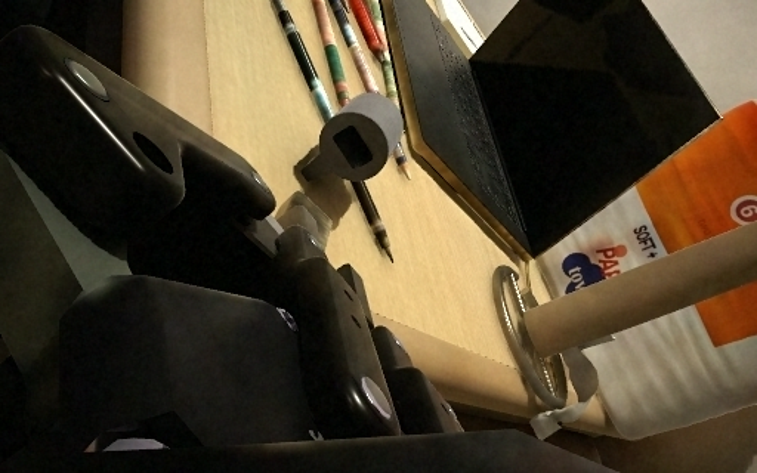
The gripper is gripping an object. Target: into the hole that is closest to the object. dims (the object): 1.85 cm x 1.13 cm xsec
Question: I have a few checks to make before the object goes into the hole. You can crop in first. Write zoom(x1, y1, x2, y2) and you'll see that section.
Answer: zoom(240, 60, 440, 260)
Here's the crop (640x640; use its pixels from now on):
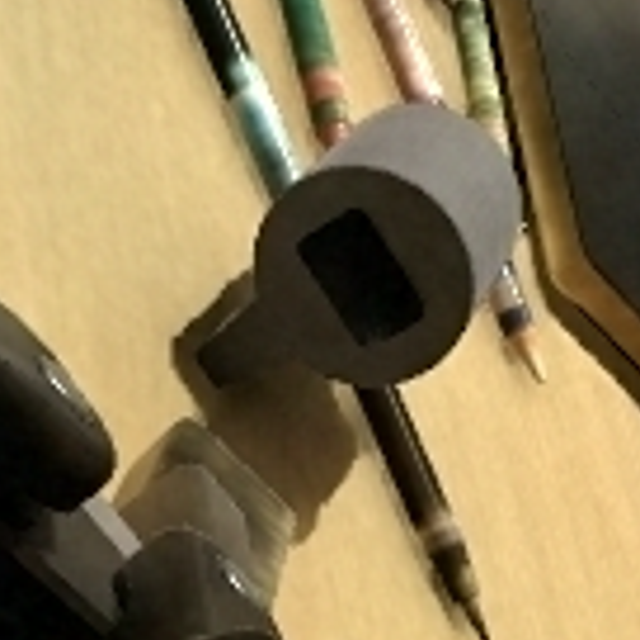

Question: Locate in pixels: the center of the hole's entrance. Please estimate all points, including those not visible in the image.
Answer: (361, 279)

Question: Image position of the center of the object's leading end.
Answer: (213, 492)

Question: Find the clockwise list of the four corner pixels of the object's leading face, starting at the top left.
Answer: (124, 469), (189, 406), (302, 515), (237, 575)

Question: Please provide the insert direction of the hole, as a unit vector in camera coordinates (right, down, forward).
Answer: [0.21, -0.44, 0.88]

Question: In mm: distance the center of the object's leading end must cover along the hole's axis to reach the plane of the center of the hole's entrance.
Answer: 81.1 mm

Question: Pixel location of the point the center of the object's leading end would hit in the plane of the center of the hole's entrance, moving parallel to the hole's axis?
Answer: (378, 281)

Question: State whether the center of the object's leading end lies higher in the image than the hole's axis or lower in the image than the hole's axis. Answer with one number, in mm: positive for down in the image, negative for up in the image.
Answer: 0.1

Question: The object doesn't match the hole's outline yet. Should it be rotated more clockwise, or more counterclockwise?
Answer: It should be rotated more clockwise.

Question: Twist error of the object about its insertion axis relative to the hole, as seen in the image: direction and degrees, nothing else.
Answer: counterclockwise 10.9°

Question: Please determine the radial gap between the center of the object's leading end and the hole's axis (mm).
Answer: 2.7 mm
